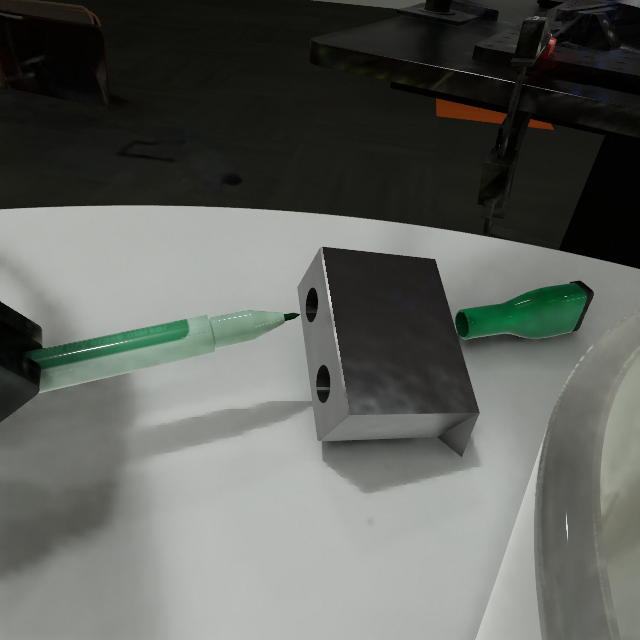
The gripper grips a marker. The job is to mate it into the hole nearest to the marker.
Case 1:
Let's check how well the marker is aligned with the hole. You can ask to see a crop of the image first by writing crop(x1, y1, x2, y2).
crop(180, 240, 340, 400)
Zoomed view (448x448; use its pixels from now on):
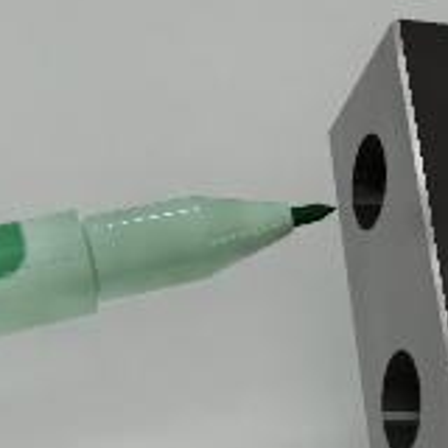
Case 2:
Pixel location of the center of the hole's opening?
(368, 181)
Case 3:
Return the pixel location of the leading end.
(338, 207)
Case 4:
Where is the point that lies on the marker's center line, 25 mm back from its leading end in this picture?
(85, 262)
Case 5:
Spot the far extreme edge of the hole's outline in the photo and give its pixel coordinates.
(352, 181)
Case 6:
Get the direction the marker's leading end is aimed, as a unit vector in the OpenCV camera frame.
[0.93, -0.21, 0.29]
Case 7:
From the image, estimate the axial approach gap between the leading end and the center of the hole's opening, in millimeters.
4.4 mm
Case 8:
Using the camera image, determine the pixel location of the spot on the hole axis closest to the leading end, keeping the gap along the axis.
(327, 179)
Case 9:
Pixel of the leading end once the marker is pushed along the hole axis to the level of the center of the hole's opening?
(379, 210)
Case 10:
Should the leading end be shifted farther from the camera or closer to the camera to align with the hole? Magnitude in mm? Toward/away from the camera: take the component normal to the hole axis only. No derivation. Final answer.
Farther, 3.8 mm
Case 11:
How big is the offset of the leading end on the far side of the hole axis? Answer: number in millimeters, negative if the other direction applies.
-3.8
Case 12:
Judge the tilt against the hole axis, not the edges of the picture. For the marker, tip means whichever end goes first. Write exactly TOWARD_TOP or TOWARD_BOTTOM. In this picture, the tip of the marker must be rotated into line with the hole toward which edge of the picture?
TOWARD_BOTTOM
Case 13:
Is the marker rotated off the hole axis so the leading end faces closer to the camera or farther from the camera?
Closer
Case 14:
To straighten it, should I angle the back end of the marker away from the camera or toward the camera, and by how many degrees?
Toward the camera, 3.5 degrees
